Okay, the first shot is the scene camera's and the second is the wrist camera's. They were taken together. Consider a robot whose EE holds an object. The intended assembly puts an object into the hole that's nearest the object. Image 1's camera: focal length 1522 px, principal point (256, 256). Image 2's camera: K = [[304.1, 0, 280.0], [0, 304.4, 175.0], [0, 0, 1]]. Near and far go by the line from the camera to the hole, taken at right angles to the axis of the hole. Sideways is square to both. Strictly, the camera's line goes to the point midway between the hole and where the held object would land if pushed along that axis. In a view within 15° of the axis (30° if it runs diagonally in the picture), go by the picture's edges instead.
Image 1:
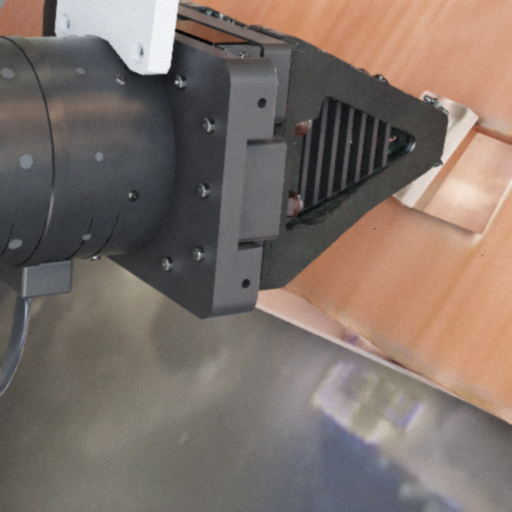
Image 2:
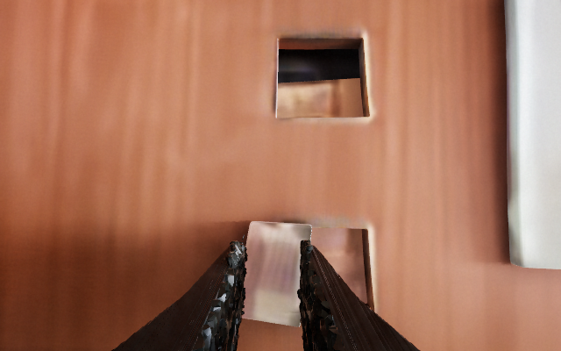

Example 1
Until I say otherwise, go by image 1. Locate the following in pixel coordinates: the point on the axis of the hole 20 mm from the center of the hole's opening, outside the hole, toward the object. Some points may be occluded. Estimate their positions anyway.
(424, 140)
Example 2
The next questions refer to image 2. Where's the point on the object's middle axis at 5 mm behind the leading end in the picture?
(273, 270)
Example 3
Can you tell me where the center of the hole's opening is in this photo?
(321, 269)
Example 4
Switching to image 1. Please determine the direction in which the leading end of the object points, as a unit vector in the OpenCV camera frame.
[0.65, 0.45, 0.61]
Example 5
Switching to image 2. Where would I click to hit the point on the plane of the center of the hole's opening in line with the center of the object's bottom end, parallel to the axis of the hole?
(273, 265)
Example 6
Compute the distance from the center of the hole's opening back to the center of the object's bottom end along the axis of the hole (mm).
3 mm
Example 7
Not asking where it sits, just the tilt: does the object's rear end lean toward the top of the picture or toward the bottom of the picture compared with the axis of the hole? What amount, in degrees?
Up, 1 degree
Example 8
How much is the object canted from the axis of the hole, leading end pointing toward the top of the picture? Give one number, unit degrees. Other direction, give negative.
-1
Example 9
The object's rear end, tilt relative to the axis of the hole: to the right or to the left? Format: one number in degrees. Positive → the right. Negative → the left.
1
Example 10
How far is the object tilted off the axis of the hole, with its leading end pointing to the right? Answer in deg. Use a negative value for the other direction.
-1
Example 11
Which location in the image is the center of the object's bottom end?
(273, 267)
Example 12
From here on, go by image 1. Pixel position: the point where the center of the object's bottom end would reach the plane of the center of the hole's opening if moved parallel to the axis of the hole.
(431, 156)
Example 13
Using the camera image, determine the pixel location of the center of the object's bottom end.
(425, 151)
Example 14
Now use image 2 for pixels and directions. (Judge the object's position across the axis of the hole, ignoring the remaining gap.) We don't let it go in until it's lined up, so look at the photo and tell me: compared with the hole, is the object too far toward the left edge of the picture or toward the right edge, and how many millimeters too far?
Toward the left edge, 18 mm
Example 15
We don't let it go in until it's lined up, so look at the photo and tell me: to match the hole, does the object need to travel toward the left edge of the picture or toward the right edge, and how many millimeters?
Toward the right edge, 18 mm
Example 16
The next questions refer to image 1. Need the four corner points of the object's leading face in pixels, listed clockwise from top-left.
(437, 94), (480, 118), (412, 209), (372, 183)
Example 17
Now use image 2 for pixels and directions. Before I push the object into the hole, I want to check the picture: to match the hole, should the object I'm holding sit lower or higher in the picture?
lower
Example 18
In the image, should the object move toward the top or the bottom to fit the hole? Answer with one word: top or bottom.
bottom
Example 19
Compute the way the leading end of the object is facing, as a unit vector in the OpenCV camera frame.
[-0.01, 0.09, 1.00]
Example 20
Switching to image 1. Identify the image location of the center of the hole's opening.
(466, 173)
